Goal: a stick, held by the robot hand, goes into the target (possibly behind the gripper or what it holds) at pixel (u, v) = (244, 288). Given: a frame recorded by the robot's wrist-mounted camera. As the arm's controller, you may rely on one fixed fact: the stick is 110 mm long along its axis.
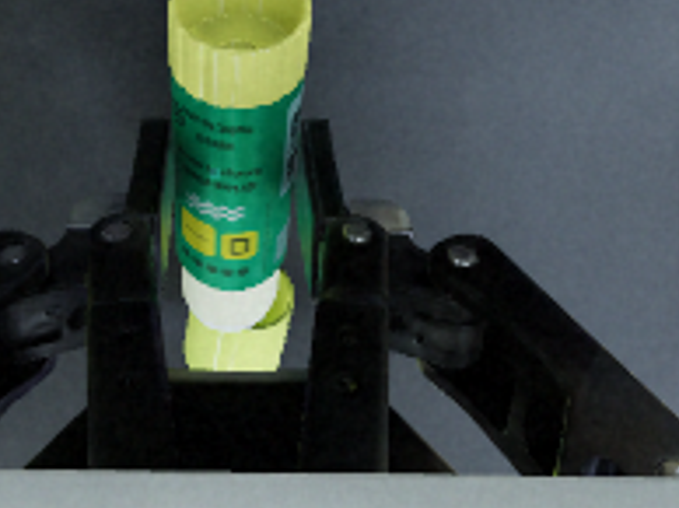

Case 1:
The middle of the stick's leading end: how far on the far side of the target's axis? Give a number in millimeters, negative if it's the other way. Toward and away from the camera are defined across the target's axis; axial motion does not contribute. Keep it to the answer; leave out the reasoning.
-12
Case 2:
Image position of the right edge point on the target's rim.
(289, 299)
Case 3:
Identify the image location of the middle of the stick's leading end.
(229, 291)
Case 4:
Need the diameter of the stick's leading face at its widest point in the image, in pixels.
86 px
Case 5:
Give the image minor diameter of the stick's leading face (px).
79 px
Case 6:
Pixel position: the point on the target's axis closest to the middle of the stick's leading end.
(249, 264)
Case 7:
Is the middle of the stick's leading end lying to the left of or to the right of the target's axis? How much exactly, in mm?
Left, 4 mm
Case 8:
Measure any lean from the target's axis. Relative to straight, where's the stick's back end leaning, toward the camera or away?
It's leaning toward the camera.
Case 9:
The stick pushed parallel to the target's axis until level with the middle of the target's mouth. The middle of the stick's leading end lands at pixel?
(224, 316)
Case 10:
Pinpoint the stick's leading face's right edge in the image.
(272, 299)
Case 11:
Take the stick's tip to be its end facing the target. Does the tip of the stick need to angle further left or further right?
Further left
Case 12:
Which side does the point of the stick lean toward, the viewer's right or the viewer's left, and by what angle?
The viewer's right, 5°
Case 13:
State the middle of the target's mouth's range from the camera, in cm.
28.0 cm
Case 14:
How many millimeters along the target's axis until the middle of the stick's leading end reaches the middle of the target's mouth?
10 mm
